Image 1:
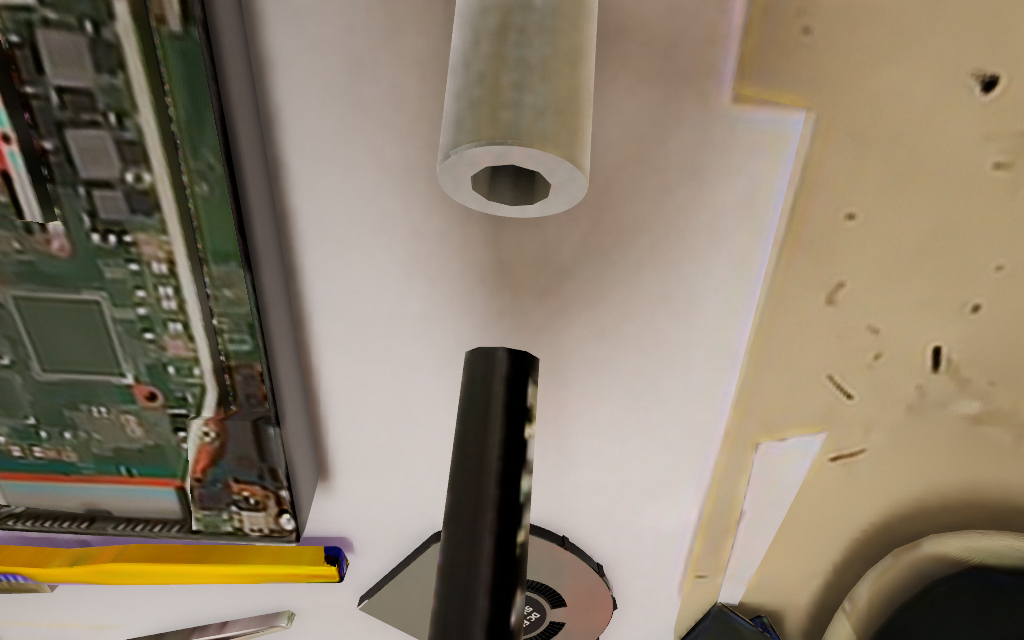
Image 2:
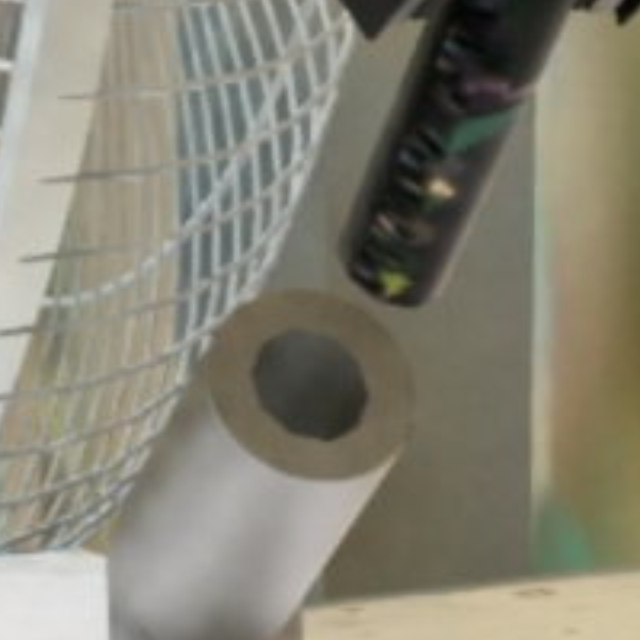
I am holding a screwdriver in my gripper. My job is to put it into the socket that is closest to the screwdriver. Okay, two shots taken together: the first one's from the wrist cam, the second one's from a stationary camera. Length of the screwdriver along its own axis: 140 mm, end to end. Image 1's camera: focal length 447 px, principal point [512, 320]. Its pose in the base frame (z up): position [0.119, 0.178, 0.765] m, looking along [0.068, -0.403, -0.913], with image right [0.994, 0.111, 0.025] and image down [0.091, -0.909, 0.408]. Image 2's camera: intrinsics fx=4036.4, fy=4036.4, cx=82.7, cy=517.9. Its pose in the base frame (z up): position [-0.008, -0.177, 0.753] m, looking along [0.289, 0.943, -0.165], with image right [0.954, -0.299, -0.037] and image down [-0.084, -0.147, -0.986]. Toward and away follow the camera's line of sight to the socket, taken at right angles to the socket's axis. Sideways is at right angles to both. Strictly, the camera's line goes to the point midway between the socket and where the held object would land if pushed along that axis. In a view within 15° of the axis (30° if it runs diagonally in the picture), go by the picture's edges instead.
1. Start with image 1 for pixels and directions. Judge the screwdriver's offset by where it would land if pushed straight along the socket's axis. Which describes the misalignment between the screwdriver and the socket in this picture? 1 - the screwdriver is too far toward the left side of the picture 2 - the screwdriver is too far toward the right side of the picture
2
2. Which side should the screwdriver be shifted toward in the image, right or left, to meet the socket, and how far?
Left, 1 mm
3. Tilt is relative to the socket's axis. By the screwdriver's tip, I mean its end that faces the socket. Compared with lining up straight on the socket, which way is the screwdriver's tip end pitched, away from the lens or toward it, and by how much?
Away from the lens, 6°
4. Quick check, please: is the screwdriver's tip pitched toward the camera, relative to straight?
No
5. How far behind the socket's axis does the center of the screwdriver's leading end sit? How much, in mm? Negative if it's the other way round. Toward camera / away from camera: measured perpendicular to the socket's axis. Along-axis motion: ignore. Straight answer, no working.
0
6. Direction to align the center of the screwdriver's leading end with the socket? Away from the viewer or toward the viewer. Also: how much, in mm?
0 mm
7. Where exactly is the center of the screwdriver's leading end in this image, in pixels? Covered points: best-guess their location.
[503, 356]
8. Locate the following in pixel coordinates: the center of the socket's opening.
[512, 187]
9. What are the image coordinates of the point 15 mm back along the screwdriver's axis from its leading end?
[491, 482]
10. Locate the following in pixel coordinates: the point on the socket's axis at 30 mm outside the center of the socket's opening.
[493, 413]
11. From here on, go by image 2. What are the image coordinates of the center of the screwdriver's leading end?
[391, 261]
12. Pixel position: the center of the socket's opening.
[312, 384]
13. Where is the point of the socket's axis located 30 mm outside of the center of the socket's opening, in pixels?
[408, 224]
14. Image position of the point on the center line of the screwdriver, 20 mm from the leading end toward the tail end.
[451, 123]
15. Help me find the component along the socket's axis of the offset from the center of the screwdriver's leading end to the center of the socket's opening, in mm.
23
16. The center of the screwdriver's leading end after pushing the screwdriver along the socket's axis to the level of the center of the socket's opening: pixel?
[318, 381]
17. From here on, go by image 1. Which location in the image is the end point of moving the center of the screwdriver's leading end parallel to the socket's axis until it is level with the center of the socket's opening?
[517, 187]
